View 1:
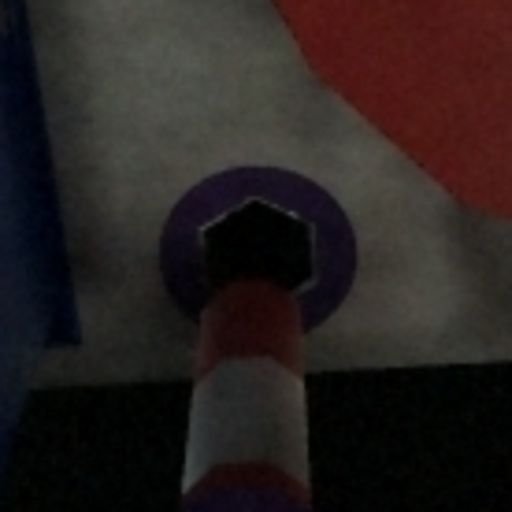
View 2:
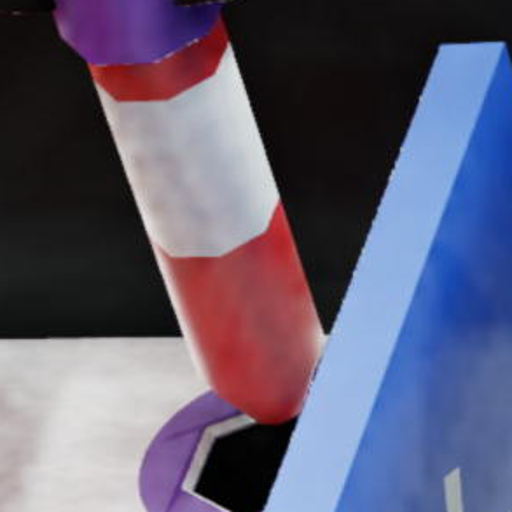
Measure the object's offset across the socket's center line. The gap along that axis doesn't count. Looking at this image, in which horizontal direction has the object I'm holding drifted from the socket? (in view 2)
To the right.
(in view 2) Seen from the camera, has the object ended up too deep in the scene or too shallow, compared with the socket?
Too deep
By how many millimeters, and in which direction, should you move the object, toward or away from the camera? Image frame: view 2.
4.4 mm toward the camera
